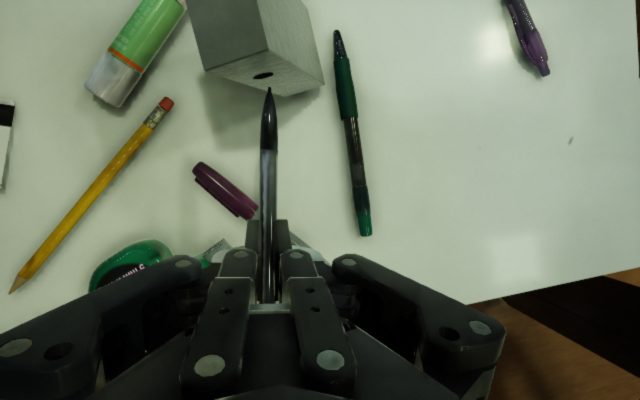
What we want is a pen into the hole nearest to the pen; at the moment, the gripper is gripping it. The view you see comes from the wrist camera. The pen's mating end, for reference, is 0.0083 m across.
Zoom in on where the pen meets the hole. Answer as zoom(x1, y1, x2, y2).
zoom(210, 60, 310, 160)
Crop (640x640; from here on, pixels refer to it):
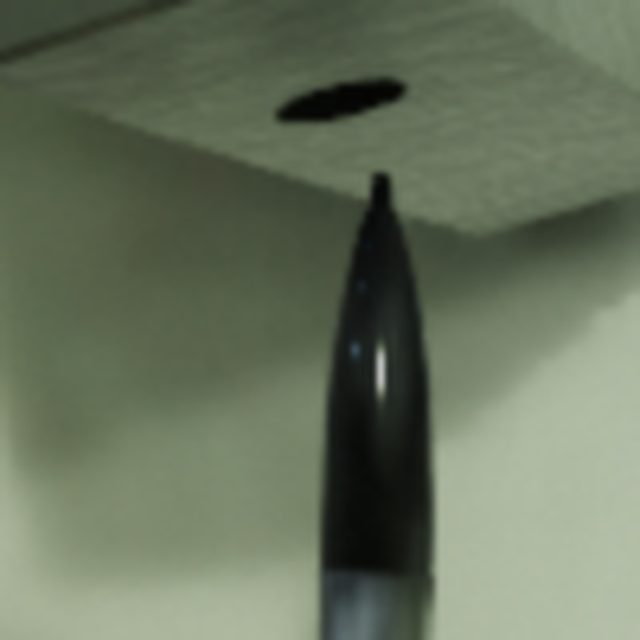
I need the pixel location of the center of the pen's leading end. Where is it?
(382, 174)
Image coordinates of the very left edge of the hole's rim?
(274, 116)
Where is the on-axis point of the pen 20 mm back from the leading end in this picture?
(378, 456)
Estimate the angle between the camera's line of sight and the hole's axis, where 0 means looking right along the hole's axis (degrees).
76
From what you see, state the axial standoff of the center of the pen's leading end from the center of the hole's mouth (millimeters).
6
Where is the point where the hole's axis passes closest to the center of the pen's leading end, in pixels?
(361, 180)
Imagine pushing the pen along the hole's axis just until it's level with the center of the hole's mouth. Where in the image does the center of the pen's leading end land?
(362, 95)
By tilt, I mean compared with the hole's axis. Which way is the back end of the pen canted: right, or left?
It's canted left.
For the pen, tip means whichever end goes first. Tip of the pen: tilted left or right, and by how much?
Right by 15°
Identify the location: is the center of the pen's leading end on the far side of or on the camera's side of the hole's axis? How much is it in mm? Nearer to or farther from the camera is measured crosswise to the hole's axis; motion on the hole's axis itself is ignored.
0 mm
